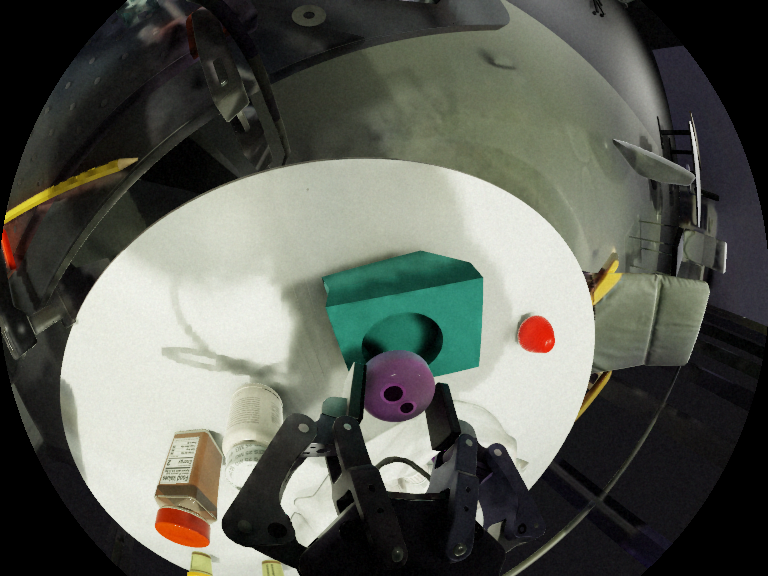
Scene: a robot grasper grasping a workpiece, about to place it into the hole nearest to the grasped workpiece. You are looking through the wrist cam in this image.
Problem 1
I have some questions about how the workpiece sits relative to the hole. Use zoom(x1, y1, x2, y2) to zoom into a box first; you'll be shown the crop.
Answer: zoom(340, 270, 510, 440)
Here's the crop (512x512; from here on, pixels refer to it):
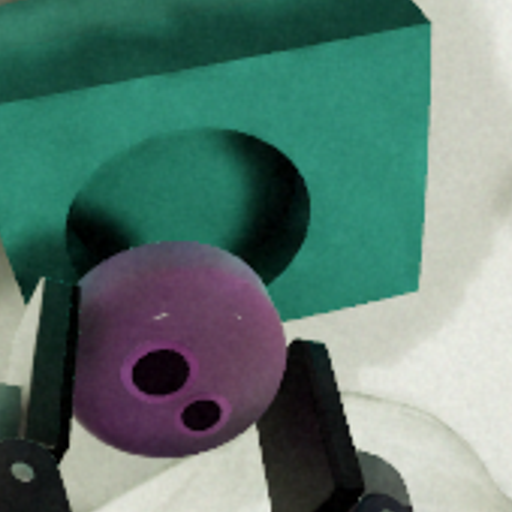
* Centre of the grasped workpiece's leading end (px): (163,334)
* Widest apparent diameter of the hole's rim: 247 px
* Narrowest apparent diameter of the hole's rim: 183 px
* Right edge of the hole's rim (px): (311,208)
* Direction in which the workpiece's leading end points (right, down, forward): [-0.11, -0.25, 0.96]
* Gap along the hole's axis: 13.7 mm
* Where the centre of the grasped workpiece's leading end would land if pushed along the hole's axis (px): (157,287)
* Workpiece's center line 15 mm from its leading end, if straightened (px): (171,392)
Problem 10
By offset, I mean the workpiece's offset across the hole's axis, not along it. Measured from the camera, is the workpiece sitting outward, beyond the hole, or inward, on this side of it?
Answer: Outward
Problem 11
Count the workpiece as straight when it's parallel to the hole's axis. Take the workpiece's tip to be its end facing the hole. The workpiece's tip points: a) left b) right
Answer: a
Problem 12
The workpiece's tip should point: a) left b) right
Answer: b
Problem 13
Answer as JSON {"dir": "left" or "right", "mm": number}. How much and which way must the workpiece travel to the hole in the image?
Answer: {"dir": "right", "mm": 8.5}
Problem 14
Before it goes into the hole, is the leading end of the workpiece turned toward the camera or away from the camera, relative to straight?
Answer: away
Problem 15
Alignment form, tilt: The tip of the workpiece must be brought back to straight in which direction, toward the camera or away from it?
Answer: The tip must be brought back 14° toward the camera.
